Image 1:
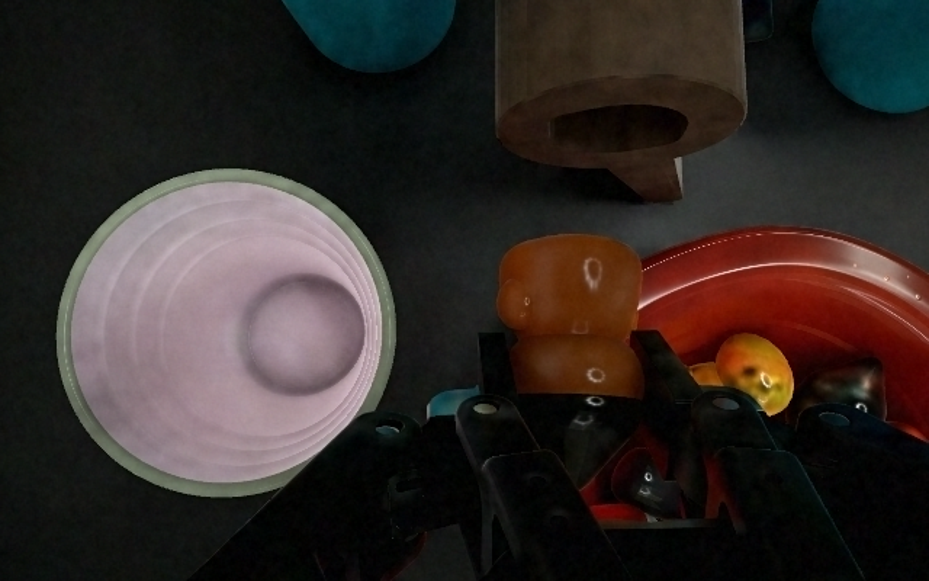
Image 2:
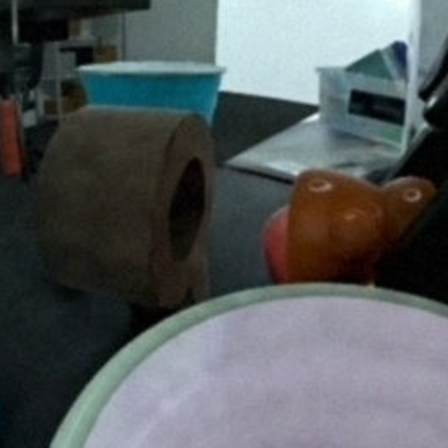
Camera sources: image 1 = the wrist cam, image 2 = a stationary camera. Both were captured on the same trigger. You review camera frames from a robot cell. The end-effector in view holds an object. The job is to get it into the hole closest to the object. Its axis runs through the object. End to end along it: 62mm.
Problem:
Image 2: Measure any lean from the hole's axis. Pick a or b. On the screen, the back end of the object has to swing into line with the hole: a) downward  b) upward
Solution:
a
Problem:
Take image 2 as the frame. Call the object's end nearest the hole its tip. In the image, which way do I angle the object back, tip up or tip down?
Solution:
Tip up
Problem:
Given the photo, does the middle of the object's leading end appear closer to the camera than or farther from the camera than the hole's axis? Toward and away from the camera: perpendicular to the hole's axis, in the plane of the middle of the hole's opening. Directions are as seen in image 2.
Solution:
Closer
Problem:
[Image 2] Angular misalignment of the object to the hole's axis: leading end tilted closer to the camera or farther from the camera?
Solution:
Farther
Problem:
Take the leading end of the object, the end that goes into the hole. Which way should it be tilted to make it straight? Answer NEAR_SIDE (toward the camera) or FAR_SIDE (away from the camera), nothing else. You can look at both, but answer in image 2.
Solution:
NEAR_SIDE
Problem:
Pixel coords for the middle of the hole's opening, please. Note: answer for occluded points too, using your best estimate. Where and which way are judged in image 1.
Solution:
(616, 131)
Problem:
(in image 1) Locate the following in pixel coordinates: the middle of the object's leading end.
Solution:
(566, 247)
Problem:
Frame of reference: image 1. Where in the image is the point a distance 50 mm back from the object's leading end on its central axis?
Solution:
(571, 441)
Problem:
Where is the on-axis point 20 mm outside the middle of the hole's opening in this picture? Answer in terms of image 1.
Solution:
(617, 200)
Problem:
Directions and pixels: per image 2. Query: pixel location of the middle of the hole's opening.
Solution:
(188, 211)
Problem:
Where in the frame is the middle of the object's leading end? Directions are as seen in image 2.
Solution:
(288, 230)
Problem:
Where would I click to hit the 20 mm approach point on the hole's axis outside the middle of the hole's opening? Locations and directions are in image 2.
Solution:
(246, 220)
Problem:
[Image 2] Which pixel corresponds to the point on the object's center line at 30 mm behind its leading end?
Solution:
(393, 237)
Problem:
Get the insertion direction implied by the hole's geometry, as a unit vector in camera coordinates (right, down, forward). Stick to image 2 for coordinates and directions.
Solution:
[-0.95, -0.18, 0.25]
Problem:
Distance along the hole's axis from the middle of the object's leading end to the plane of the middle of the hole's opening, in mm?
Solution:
35 mm
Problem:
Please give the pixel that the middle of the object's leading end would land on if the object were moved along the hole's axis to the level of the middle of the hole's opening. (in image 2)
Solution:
(173, 211)
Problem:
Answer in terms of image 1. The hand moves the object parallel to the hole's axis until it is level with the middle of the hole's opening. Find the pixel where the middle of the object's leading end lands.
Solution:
(564, 121)
